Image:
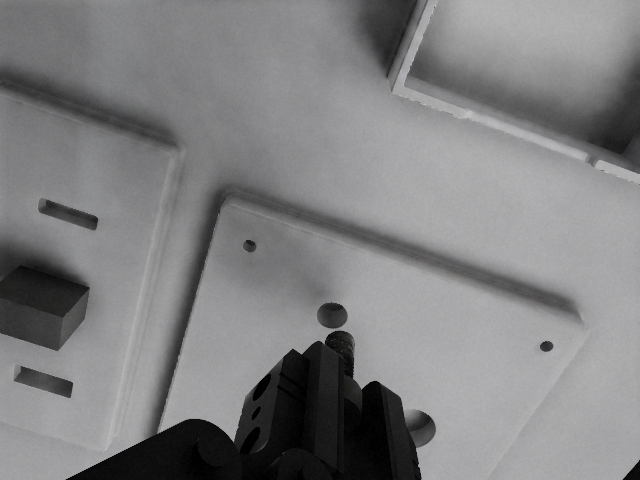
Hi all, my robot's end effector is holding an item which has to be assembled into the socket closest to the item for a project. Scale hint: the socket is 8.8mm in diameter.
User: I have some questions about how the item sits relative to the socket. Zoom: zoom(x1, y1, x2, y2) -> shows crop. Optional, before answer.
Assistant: zoom(280, 270, 380, 370)
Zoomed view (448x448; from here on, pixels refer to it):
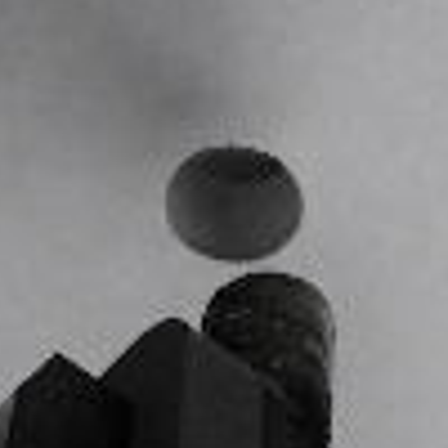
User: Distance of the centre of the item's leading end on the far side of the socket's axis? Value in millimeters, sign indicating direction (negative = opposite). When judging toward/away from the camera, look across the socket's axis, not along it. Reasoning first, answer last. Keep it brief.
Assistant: Leading end at [268, 323], socket at [232, 205]
Gap along the axis ≈ 10.2 mm
Pushed straight in, it lands at [275, 228]
Its miss has a component of 18.9 px farther from the camera
Scale that way ≈ 12.75 px/mm
Offset = 18.9 / 12.75 = 1.5 mm
Answer: 1.5
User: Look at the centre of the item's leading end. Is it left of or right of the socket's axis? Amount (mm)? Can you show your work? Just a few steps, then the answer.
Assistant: Leading end at [268, 323], socket at [232, 205]
Gap along the axis ≈ 10.2 mm
Pushed straight in, it lands at [275, 228]
Its miss has a component of 44.3 px right
Scale that way ≈ 15.32 px/mm
Offset = 44.3 / 15.32 = 2.9 mm
Answer: 2.9 mm right
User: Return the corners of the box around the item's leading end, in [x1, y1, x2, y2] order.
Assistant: [201, 267, 335, 377]
